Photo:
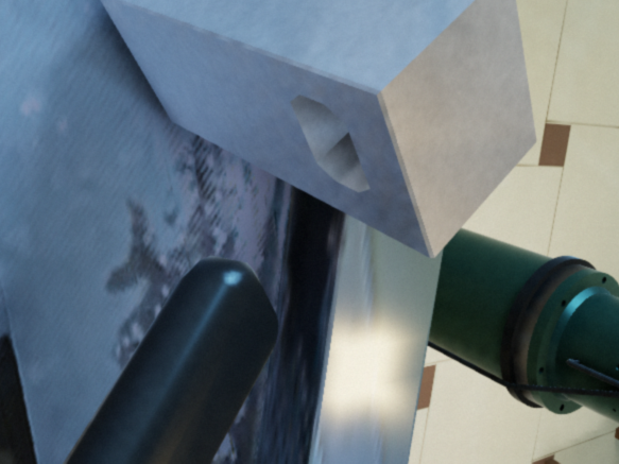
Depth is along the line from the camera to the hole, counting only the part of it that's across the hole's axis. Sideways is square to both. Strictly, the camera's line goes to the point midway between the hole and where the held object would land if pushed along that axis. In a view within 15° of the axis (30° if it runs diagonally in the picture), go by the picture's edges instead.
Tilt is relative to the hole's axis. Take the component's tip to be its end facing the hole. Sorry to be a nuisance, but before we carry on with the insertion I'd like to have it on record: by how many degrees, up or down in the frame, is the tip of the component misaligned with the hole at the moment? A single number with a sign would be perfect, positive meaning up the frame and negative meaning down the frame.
+12°

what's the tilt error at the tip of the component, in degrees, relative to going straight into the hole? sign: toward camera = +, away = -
-15°

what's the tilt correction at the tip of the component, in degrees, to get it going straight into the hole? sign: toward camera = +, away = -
+15°

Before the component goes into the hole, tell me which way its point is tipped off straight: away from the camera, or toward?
Away

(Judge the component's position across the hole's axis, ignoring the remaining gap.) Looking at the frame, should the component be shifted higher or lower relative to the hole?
Higher

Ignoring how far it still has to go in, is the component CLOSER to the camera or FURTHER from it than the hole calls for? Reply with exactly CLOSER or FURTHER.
CLOSER
